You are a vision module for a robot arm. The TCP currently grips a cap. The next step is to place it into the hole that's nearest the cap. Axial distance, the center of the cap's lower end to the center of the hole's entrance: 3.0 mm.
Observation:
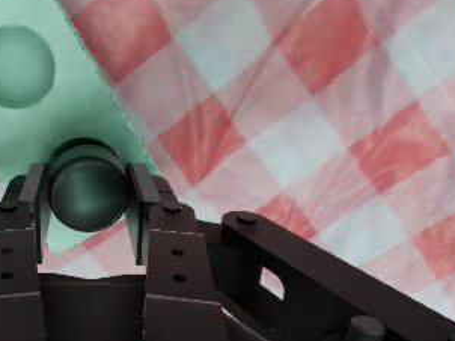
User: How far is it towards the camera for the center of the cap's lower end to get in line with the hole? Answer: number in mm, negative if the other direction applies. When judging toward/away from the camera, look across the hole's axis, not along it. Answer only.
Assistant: 1.9
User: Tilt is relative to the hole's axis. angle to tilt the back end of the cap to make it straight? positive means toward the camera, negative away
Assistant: -5°
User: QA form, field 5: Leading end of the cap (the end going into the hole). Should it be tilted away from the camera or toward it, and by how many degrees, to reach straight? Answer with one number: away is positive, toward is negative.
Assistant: -5°
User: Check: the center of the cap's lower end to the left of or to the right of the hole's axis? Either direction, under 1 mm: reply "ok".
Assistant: right
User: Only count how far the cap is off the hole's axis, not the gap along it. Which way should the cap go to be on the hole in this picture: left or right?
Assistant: left
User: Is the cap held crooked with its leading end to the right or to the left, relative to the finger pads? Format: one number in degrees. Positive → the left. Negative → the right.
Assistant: 0
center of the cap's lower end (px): [87, 181]
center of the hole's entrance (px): [83, 173]
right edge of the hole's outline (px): [122, 173]
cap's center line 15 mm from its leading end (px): [88, 194]
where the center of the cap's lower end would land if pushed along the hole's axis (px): [87, 178]
